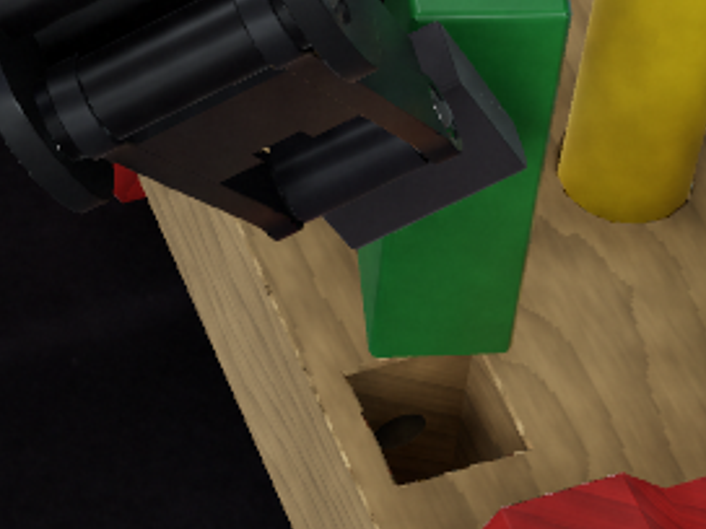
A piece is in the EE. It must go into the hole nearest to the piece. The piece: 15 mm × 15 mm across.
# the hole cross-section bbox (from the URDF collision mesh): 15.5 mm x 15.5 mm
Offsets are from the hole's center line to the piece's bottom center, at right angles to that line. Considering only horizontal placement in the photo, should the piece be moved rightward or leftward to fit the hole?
It should be moved rightward.

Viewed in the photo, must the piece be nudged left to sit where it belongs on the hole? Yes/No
No

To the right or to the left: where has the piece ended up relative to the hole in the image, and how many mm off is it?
To the left, 2 mm

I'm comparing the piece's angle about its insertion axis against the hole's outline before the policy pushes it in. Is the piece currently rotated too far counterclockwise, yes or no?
No.

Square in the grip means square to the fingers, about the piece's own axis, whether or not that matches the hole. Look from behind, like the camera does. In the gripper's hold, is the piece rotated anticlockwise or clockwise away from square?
It's rotated clockwise by 9 degrees.

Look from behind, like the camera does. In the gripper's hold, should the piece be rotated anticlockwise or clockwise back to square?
It should be rotated anticlockwise by 9 degrees.

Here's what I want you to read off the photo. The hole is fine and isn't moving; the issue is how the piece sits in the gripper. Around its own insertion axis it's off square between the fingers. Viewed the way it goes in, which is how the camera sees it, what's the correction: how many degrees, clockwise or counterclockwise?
9 degrees counterclockwise
